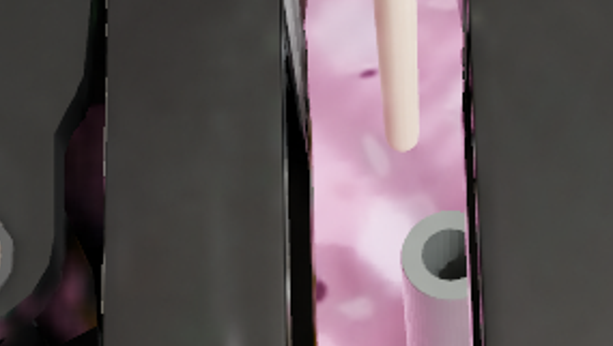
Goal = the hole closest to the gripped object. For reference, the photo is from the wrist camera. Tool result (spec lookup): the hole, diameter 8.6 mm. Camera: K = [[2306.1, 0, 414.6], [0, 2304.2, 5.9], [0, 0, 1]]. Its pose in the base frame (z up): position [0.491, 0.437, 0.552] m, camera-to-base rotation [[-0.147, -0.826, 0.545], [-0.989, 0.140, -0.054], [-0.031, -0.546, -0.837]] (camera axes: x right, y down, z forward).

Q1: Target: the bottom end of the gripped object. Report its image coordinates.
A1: (402, 139)
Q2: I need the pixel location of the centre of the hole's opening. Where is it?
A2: (450, 254)
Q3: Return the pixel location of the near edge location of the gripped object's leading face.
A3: (402, 154)
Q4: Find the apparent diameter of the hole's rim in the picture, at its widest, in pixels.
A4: 58 px
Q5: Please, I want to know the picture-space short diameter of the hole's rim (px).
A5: 52 px
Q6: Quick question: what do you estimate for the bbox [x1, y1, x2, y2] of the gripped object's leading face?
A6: [385, 124, 418, 154]
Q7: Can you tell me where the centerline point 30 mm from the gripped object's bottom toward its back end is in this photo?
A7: (396, 42)
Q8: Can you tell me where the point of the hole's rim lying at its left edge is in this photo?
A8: (421, 256)
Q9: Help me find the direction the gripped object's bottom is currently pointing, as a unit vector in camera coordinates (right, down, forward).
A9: [0.02, 0.45, 0.89]
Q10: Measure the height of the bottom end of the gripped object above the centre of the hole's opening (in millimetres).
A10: 39 mm
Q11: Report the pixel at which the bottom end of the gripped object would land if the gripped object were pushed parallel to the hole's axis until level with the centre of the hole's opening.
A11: (411, 268)
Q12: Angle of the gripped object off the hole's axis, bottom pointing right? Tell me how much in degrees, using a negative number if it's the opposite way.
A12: -0.5
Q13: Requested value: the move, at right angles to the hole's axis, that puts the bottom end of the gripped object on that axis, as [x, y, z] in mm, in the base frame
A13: [1.4, -6.1, 0.0]
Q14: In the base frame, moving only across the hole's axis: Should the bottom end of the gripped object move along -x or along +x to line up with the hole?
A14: +x
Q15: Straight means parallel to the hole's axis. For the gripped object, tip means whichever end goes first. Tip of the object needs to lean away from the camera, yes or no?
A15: No
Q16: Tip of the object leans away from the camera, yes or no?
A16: Yes
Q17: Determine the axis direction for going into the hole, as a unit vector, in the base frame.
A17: [0.00, 0.00, -1.00]
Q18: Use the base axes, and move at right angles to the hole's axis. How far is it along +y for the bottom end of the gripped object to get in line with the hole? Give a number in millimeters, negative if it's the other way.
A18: -6
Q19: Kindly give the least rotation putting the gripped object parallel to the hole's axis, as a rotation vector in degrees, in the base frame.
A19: [0, 6, 0]
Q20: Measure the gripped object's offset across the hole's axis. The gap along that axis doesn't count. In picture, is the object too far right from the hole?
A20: No
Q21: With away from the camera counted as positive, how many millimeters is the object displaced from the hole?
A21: -2 mm
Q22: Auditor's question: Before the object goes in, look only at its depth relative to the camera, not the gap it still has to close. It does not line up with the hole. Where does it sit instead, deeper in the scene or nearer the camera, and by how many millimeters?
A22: Nearer the camera, 2 mm
